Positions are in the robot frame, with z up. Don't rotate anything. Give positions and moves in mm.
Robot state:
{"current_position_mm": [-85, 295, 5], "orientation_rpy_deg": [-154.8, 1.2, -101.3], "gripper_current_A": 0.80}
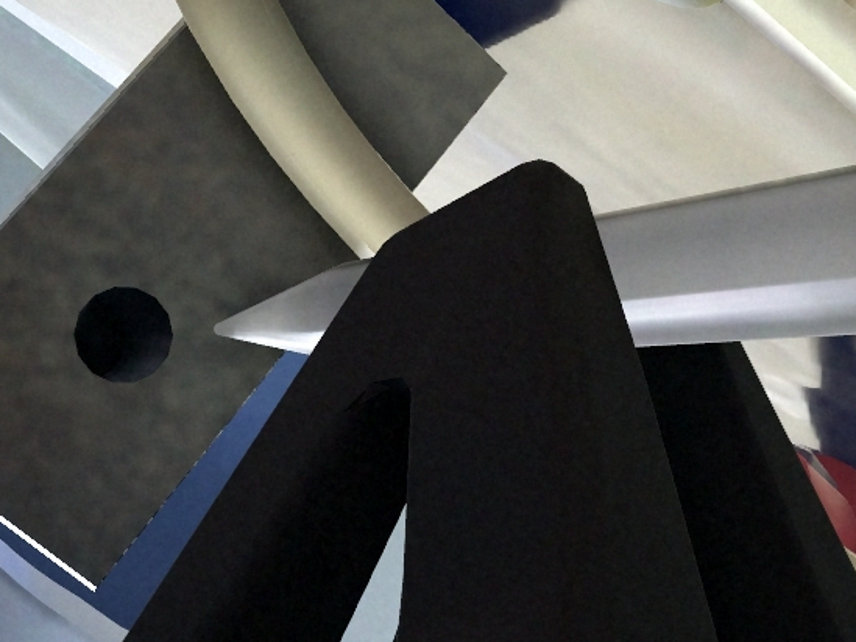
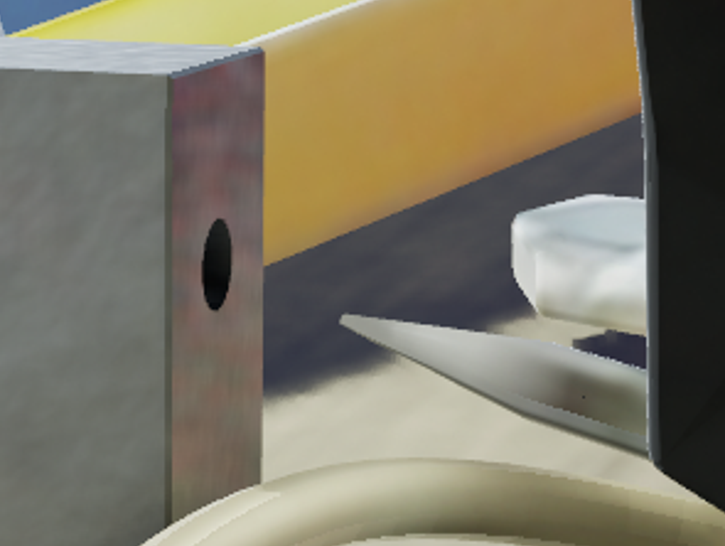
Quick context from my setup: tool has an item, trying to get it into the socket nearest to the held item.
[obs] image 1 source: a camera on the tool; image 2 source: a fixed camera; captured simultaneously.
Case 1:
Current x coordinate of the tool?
-85
